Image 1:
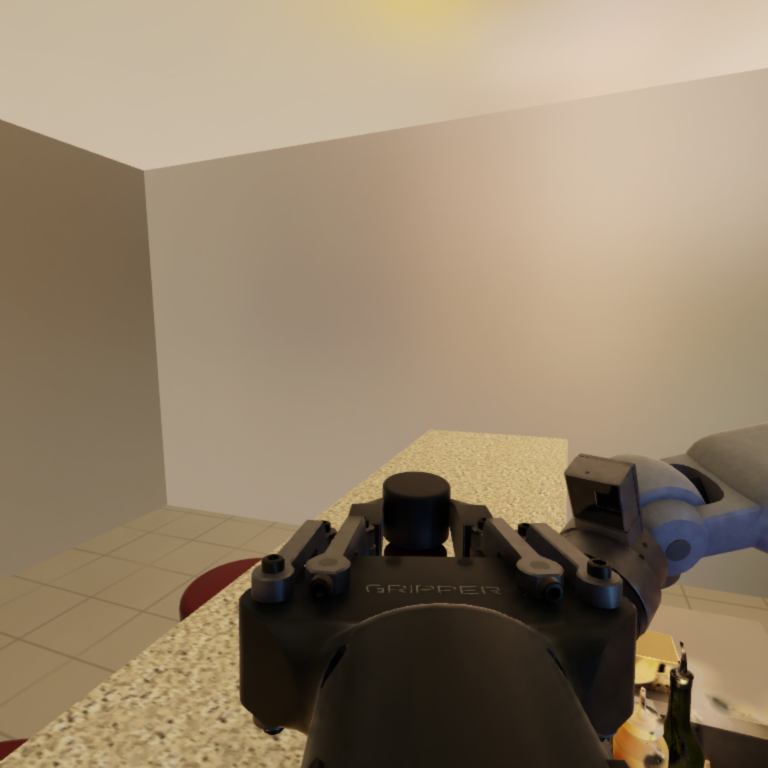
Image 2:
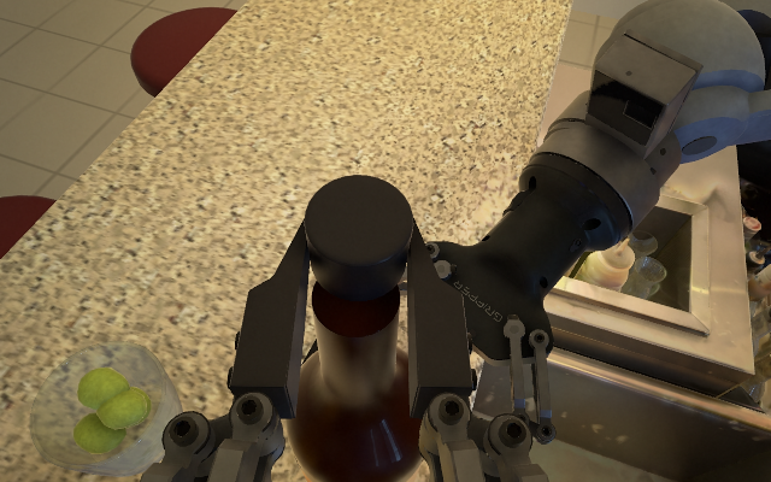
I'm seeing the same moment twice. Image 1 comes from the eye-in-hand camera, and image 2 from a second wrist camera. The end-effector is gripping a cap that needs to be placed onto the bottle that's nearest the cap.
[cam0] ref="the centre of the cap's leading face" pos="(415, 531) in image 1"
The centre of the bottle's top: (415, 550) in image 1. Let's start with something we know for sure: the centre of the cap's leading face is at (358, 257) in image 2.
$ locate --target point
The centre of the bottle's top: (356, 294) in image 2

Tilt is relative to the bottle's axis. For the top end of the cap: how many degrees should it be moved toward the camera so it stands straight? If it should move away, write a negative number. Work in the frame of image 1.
-4.7°
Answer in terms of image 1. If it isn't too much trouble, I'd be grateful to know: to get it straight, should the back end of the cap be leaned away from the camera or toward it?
Away
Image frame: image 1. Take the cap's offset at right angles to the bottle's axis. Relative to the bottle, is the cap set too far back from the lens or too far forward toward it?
Too far back from the lens, 12.1 mm.
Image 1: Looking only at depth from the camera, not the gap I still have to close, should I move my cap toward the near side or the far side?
Toward the near side.
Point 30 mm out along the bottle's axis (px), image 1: (415, 484)
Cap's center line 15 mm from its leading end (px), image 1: (416, 501)
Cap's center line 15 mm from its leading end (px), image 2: (359, 232)
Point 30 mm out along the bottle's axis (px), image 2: (354, 239)
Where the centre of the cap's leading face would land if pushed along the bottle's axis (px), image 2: (358, 262)
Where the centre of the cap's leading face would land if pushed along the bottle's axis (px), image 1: (415, 537)
